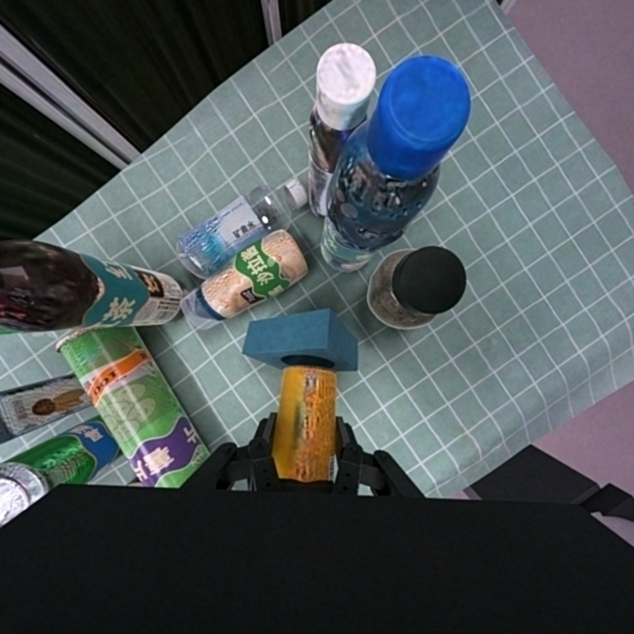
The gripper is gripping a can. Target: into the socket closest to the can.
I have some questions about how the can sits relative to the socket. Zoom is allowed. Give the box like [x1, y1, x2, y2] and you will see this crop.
[170, 310, 370, 510]
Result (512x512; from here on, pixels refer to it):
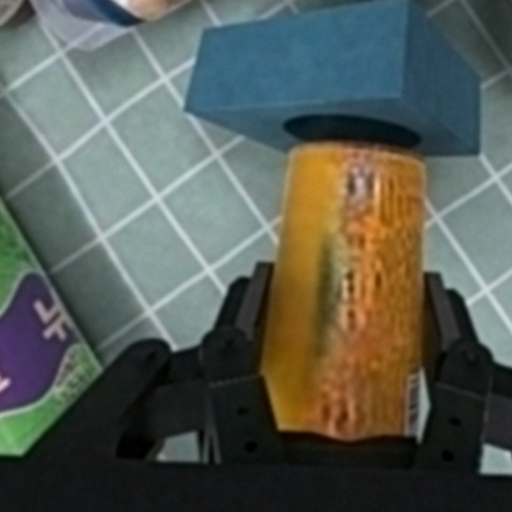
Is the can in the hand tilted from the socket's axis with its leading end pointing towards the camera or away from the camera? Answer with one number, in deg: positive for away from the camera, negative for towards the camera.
-1
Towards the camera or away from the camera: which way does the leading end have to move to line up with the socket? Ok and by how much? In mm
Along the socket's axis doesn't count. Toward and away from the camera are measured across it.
Unclear from this view: somewhere between 7.0 mm towards and 4.0 mm away. A closer look or another angle would help.
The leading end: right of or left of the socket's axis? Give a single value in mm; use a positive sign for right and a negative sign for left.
3.1
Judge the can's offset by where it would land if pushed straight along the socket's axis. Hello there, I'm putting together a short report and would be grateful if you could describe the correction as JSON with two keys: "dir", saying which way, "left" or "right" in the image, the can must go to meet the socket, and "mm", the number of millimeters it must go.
{"dir": "left", "mm": 3.1}
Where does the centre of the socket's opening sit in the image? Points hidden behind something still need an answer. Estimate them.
(352,134)
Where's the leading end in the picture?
(358,156)
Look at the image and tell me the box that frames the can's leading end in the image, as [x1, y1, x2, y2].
[289, 140, 426, 169]
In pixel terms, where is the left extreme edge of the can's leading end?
(289,151)
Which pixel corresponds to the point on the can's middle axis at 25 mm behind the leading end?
(352,229)
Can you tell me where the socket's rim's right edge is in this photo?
(421,142)
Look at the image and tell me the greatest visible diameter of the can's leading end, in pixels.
137
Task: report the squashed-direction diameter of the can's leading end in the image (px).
27
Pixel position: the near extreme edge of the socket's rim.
(353,115)
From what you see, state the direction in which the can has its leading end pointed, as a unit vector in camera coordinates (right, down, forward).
[0.07, -0.90, 0.43]
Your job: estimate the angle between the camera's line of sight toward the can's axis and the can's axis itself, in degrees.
79
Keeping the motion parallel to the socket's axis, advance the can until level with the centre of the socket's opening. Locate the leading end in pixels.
(360,135)
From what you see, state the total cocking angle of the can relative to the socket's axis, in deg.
2
